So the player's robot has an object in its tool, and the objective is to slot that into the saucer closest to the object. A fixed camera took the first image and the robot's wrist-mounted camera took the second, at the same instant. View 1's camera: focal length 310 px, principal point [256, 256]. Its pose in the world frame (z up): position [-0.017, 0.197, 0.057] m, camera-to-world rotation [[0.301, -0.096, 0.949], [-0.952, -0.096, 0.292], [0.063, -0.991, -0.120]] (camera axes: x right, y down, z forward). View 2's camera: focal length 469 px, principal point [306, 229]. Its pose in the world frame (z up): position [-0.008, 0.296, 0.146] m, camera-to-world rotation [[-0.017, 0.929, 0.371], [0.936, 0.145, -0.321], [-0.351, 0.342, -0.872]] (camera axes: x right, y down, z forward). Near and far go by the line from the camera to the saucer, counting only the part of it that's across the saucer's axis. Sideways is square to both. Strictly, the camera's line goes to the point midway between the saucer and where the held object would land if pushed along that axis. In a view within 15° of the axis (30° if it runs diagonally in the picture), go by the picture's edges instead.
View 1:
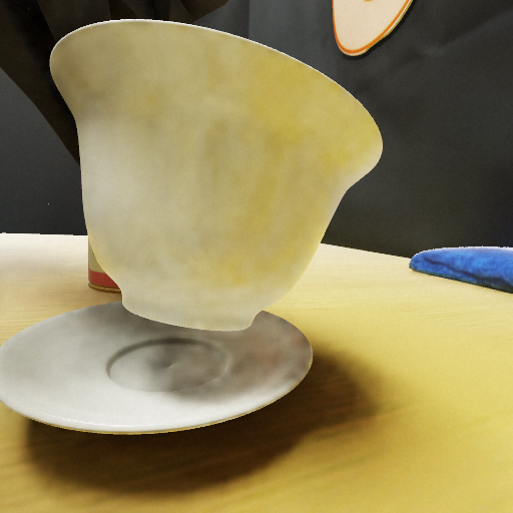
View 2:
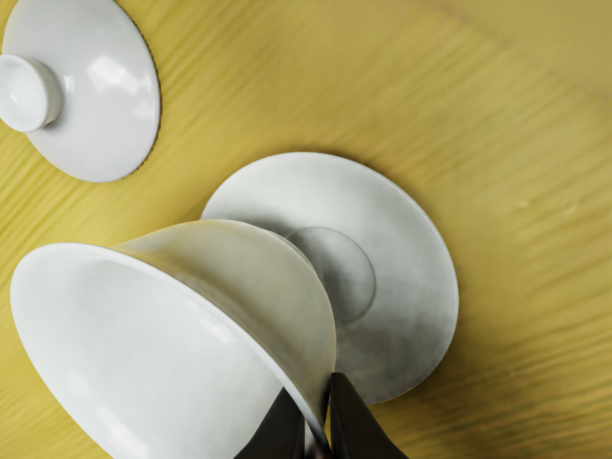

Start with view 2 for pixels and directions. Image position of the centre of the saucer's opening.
[311, 291]
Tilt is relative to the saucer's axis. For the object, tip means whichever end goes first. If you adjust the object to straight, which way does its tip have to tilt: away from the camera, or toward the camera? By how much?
Away from the camera, 12 degrees
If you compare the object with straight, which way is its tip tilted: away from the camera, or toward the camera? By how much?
Toward the camera, 12 degrees
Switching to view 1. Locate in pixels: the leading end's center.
[189, 313]
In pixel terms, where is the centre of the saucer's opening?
[172, 334]
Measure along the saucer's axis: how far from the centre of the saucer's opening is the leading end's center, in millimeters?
10.9 mm
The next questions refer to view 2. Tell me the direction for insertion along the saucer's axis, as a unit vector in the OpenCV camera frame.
[0.35, -0.34, 0.87]
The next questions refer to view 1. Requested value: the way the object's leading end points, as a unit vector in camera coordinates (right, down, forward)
[-0.20, 0.98, -0.04]
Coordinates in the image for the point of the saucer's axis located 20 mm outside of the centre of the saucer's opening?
[174, 274]
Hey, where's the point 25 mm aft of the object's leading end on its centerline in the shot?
[206, 229]
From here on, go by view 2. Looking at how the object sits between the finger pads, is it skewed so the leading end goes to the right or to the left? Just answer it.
right
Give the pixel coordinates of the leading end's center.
[268, 277]
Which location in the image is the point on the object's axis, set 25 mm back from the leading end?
[223, 330]
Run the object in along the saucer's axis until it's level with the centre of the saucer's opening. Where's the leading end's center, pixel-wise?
[281, 263]
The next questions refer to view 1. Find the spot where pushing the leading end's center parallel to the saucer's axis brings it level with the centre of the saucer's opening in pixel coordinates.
[187, 349]
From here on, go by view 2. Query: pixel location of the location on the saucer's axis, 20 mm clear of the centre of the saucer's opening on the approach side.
[288, 322]
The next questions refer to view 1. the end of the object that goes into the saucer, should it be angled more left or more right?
right
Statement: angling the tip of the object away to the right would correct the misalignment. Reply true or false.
true
